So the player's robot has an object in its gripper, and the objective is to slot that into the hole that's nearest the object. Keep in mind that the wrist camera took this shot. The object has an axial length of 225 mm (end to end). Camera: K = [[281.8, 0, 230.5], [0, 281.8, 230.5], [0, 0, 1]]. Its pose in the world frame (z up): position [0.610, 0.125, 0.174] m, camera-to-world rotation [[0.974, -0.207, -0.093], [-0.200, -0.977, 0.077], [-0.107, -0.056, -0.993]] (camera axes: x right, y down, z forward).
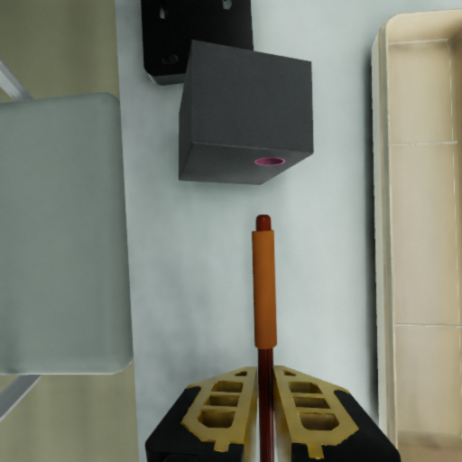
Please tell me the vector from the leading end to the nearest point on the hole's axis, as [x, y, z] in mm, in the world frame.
[3.1, -0.6, 3.7]
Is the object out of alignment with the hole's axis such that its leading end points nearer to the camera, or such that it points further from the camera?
nearer
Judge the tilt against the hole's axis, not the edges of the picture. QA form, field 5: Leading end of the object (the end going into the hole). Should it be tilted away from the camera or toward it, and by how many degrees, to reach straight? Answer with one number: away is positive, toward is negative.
3°
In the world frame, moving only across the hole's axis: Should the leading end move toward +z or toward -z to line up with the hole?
+z
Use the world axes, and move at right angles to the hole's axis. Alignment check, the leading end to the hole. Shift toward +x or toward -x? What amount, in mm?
3 mm +x
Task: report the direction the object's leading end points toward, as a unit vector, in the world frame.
[0.19, 0.98, 0.06]
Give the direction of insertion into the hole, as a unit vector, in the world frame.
[0.20, 0.98, 0.00]
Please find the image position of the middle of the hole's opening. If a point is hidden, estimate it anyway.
x=269, y=161
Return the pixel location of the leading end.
x=263, y=214
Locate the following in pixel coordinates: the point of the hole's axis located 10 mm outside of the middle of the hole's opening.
x=270, y=183
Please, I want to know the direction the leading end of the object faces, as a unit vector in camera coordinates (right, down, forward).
[-0.02, -1.00, 0.00]
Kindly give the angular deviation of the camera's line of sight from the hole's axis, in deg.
73
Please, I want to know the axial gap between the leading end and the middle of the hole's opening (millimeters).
23
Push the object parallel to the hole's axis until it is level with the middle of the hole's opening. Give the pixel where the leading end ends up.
x=262, y=164
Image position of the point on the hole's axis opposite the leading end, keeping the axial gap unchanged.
x=270, y=213
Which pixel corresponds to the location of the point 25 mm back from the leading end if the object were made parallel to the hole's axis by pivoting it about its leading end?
x=263, y=269
